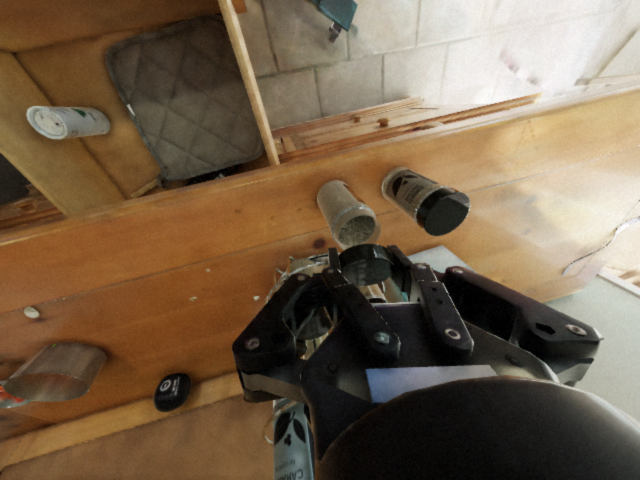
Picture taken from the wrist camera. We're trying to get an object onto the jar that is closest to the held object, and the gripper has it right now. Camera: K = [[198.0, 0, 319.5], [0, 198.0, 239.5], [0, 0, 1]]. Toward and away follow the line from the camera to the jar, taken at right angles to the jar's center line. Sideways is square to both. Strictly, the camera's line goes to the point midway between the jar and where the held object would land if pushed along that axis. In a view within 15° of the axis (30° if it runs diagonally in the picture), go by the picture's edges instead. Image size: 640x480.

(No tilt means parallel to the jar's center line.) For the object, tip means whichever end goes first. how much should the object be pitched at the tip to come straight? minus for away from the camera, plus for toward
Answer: -9.6°
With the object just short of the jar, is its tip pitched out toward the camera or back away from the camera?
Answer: Out toward the camera
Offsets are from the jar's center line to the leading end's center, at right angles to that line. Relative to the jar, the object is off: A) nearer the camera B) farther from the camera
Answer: B
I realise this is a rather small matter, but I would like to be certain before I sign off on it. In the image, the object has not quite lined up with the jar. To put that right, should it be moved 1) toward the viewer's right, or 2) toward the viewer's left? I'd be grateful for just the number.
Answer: 1
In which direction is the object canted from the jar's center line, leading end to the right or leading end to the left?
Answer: right
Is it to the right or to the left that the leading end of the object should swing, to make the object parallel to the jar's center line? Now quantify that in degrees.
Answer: left, 17.0°
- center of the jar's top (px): (359, 234)
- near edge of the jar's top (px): (349, 218)
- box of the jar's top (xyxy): [337, 214, 381, 253]
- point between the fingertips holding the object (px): (360, 256)
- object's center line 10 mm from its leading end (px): (365, 270)
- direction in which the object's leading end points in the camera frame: [-0.02, -0.78, 0.63]
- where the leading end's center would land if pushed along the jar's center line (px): (354, 245)
